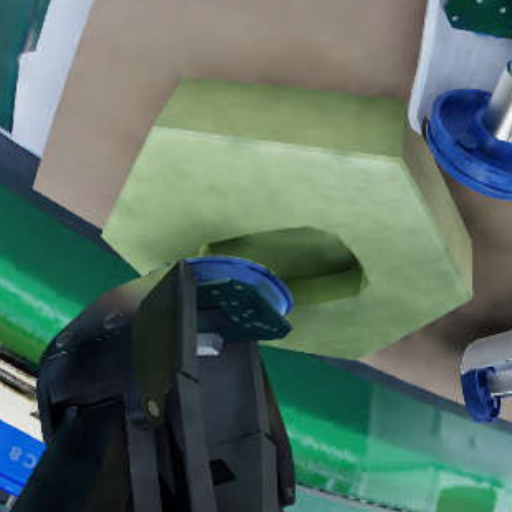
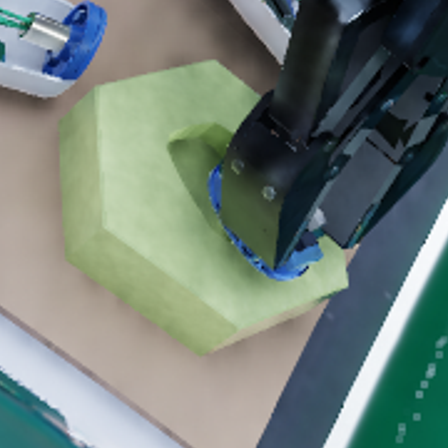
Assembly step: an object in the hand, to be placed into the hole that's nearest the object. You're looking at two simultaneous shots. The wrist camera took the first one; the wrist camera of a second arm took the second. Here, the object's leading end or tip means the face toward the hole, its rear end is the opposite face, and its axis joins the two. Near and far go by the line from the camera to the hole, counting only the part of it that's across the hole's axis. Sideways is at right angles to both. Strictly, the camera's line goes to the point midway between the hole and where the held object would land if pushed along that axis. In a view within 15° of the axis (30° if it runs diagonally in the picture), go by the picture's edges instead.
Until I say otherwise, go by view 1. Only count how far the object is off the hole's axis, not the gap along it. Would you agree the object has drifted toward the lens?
No

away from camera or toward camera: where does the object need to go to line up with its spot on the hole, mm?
toward camera, 9.9 mm

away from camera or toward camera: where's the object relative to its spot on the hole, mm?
away from camera, 9.9 mm

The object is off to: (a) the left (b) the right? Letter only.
a
